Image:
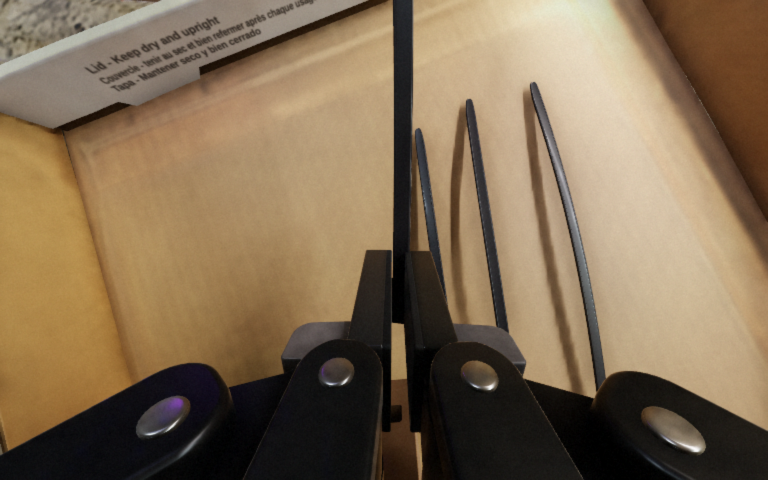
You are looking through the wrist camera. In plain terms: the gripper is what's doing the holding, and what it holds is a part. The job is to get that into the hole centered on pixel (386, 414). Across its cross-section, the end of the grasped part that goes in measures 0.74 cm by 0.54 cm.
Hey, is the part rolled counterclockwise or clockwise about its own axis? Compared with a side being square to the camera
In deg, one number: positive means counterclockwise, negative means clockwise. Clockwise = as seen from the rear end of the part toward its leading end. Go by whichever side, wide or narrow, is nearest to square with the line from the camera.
-11
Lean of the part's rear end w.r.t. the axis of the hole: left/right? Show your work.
Leading end at (399, 320)
50 mm back along its center line: (396, 140)
If it were straight, that would be at (378, 146)
The difference has a component of 16.5 px right
At about 3.82 px/mm, that's 16.5 / 3.82 = 4.3 mm
Its rear end leans asin(4.3 / 50) = 5° that way, so its leading end points left
So: Right
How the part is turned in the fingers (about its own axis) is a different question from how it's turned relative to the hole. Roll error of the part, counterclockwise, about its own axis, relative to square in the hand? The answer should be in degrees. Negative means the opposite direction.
-12
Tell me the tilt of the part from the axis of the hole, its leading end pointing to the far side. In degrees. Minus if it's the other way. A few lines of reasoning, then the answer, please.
If it were straight, the part would be seen about 67° from end-on
It's seen about 59° from end-on
Its rear end leans 67 - 59 = 8° to the near side, so its leading end points to the far side
So: 8
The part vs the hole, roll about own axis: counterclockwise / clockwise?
Clockwise
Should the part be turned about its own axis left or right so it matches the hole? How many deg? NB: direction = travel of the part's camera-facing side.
Right, 12°
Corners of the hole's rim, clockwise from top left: (373, 406), (401, 404), (402, 421), (371, 424)
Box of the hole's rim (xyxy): [371, 404, 402, 424]
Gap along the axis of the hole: 28.9 mm
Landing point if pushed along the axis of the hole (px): (410, 410)
